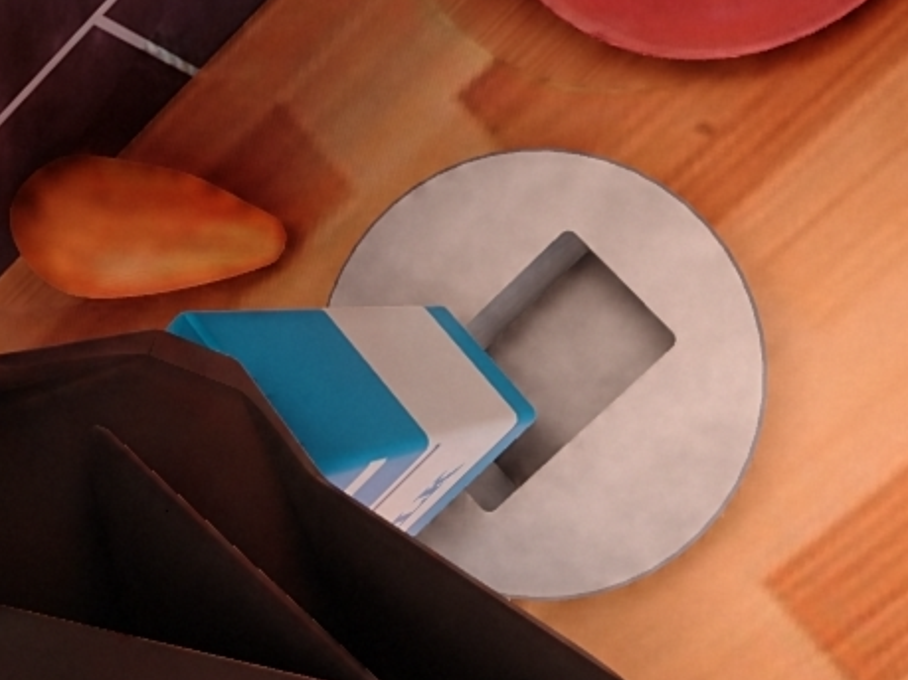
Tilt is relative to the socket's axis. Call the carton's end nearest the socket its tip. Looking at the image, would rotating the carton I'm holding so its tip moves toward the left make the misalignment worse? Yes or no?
No
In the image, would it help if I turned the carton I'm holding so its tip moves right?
No
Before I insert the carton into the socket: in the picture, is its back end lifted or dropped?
Dropped
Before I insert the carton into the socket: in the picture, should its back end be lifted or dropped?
Lifted
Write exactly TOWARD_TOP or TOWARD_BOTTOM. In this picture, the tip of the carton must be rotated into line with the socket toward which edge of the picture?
TOWARD_BOTTOM
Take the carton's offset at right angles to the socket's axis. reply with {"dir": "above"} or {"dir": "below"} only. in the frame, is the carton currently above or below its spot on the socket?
{"dir": "below"}
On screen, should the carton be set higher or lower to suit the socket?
higher
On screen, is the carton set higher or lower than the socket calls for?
lower
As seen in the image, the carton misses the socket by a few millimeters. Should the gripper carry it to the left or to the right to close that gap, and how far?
To the right, 20 mm
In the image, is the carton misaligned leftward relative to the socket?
Yes
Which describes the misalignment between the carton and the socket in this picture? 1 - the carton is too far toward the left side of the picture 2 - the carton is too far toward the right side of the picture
1
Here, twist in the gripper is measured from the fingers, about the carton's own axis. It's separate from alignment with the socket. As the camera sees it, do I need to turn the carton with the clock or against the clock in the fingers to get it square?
against
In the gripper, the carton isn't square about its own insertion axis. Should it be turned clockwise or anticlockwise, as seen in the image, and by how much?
anticlockwise, 7°
